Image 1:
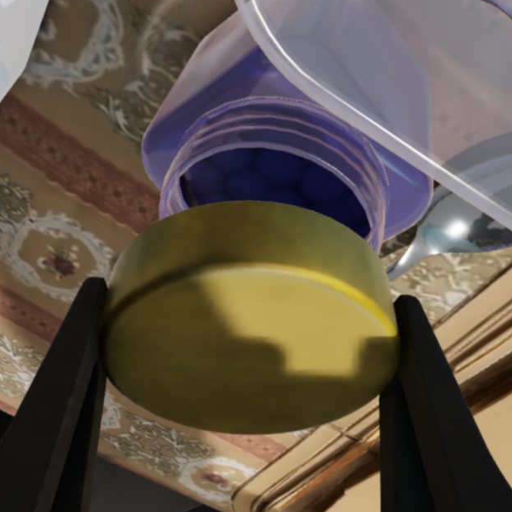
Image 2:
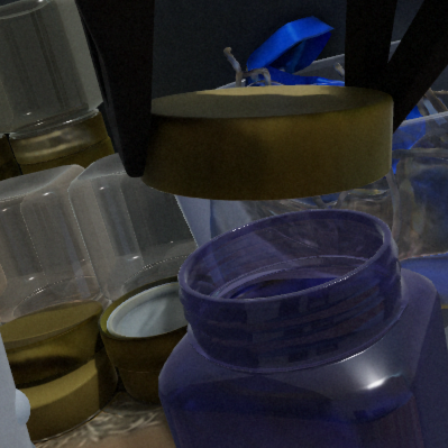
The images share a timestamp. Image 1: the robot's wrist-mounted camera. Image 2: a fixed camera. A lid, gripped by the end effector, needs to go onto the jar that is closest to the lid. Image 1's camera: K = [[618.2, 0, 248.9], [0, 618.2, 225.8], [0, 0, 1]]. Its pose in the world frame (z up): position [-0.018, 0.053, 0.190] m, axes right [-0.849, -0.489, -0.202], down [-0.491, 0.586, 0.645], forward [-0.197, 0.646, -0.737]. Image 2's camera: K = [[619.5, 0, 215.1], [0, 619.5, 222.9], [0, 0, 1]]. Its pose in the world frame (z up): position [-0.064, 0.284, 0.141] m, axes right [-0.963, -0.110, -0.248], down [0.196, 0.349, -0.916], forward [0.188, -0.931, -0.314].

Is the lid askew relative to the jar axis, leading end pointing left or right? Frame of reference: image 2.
Left

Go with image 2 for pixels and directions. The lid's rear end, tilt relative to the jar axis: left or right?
Right

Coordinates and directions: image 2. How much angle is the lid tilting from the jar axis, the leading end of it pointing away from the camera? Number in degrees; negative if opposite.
-1

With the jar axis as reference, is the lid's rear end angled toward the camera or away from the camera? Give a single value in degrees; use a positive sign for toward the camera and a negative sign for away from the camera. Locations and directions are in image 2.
-1
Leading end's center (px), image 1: (249, 301)
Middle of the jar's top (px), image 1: (265, 236)
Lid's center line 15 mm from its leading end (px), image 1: (248, 364)
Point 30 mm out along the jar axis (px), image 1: (237, 336)
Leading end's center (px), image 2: (262, 166)
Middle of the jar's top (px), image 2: (281, 249)
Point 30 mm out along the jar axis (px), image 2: (252, 128)
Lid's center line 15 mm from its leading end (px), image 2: (260, 100)
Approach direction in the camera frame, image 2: [0.25, 0.92, 0.31]
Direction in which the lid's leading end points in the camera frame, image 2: [0.05, 0.95, 0.31]
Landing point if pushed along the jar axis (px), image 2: (282, 248)
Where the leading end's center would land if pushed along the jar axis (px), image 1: (267, 235)
